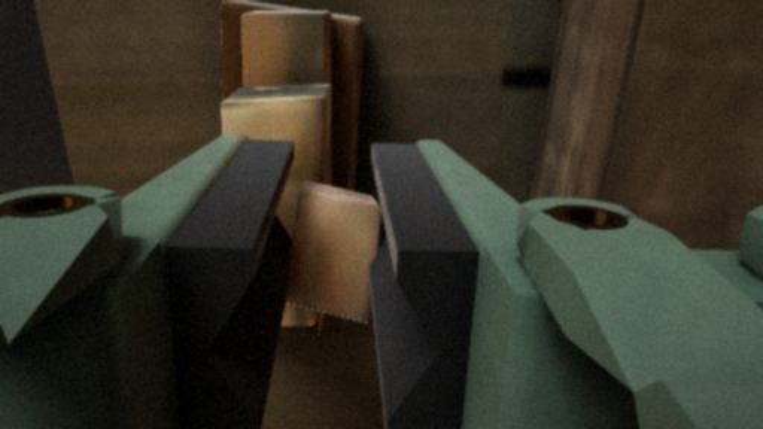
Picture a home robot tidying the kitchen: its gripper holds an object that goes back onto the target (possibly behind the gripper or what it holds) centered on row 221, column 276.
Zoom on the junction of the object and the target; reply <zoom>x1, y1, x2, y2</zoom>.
<zoom>200, 19, 610, 429</zoom>
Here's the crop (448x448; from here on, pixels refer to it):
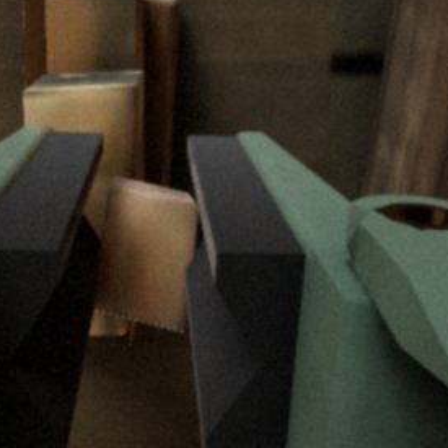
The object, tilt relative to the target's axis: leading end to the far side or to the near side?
Far side
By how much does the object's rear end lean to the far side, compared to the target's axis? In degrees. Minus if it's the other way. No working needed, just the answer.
-13.6
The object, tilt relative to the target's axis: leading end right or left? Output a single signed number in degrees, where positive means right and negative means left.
0.0
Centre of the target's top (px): (83, 221)
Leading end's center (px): (147, 243)
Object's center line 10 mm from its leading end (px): (146, 256)
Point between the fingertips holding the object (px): (144, 204)
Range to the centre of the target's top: 11.4 cm
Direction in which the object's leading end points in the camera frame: [-0.07, -0.15, 0.99]
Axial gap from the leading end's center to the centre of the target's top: 4 mm
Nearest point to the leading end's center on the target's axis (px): (79, 230)
